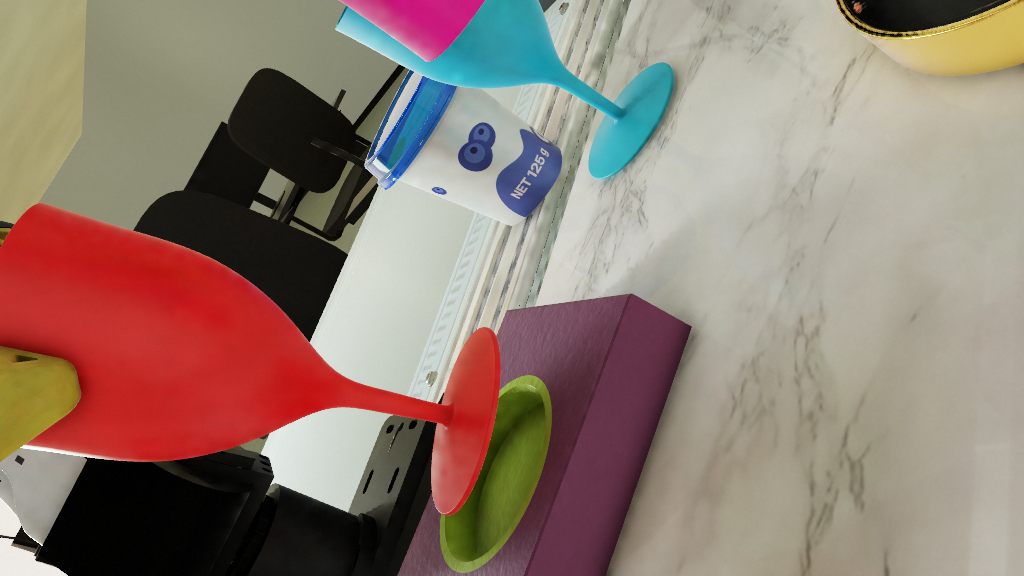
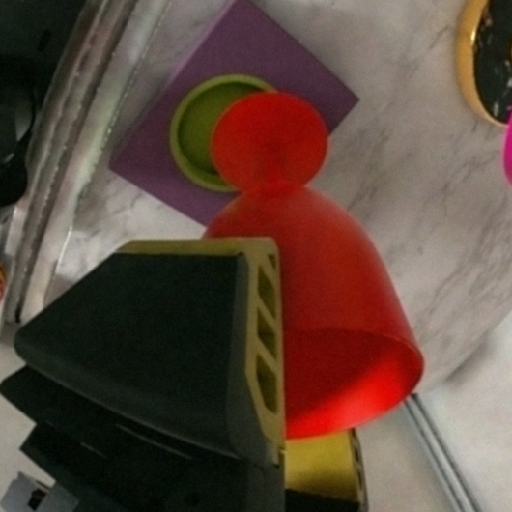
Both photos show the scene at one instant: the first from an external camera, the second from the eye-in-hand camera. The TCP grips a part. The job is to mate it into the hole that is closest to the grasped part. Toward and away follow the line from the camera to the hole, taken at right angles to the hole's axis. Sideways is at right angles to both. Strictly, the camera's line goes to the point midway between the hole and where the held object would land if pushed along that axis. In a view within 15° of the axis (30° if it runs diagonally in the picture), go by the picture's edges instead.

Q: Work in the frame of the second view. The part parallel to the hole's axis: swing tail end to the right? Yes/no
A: Yes
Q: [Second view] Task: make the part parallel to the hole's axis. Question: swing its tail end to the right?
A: Yes
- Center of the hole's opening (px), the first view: [492, 469]
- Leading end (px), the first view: [466, 419]
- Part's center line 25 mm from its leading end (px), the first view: [406, 406]
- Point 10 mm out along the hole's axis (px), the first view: [472, 460]
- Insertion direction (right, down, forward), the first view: [0.83, 0.44, 0.34]
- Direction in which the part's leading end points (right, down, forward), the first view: [0.92, 0.25, 0.29]
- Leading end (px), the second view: [269, 147]
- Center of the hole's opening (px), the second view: [233, 136]
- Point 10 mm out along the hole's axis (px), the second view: [235, 141]
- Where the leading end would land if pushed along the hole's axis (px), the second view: [260, 133]
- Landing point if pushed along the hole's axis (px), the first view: [518, 443]
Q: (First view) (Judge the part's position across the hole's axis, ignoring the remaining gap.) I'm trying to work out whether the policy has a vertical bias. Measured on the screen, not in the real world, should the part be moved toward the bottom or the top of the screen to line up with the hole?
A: Bottom
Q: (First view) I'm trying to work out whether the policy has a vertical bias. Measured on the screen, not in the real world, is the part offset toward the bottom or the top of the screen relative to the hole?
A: Top
